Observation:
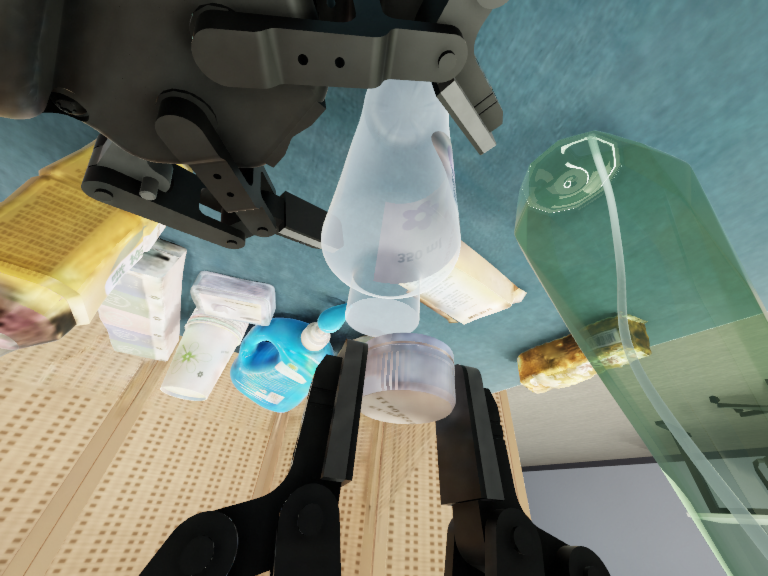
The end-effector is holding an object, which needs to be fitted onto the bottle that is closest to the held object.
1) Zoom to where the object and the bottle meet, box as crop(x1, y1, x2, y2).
crop(280, 270, 510, 500)
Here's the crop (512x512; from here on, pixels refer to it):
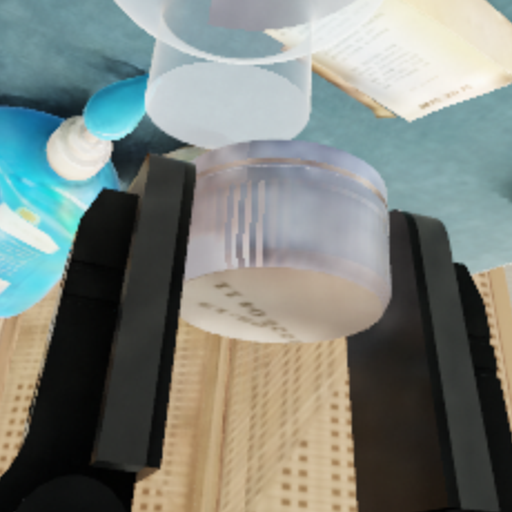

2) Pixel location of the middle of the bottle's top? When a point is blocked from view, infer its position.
[226, 110]

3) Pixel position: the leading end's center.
[279, 196]

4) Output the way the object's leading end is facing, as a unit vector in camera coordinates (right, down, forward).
[0.06, -0.75, 0.66]

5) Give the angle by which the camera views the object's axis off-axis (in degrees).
62°

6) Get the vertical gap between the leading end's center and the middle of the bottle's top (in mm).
8.0 mm

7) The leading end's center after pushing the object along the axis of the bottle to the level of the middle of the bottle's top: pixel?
[280, 151]

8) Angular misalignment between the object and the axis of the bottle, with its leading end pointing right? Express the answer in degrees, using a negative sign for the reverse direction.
-1

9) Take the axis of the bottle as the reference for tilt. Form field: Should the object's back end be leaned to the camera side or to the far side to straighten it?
The back end should be leaned 3° to the far side.

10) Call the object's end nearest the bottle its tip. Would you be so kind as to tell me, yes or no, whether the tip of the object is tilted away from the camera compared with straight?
Yes

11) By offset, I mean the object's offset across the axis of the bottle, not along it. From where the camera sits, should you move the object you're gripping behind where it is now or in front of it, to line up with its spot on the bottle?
In front

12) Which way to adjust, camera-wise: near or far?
Near.
